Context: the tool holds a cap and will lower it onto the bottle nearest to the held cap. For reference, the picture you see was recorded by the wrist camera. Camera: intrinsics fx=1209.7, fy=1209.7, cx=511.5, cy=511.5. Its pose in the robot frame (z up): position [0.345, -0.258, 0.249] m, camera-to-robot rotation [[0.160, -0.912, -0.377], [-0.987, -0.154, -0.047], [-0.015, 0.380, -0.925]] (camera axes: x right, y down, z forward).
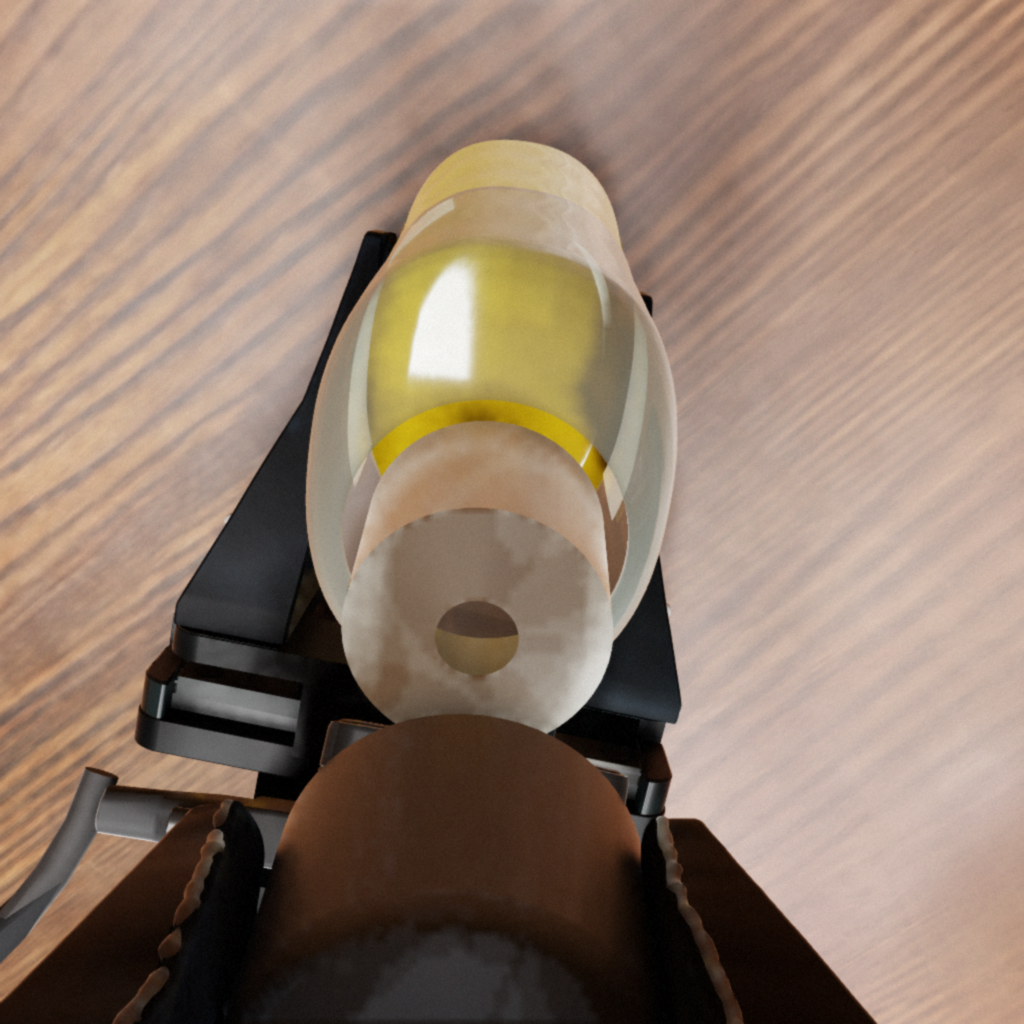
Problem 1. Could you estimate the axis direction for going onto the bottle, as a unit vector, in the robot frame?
[0.00, 0.00, -1.00]

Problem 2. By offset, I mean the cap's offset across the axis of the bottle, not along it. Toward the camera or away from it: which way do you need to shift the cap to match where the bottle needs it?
Toward

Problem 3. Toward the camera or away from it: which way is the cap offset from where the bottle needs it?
Away

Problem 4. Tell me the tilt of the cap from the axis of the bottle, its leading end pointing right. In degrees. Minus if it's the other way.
0

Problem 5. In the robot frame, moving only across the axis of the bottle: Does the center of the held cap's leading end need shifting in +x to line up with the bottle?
Yes

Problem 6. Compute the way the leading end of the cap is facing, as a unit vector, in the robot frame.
[-0.10, 0.00, -1.00]

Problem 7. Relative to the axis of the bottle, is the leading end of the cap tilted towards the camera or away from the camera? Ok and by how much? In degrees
6 deg away
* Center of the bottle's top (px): [476, 638]
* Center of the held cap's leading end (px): [460, 881]
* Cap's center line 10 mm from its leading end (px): [455, 953]
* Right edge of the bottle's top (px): [614, 649]
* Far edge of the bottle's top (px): [467, 755]
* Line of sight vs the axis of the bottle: 28 deg
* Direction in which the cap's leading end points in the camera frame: [0.00, -0.29, 0.96]
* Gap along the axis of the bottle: 16.6 mm
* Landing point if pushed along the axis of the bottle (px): [469, 771]
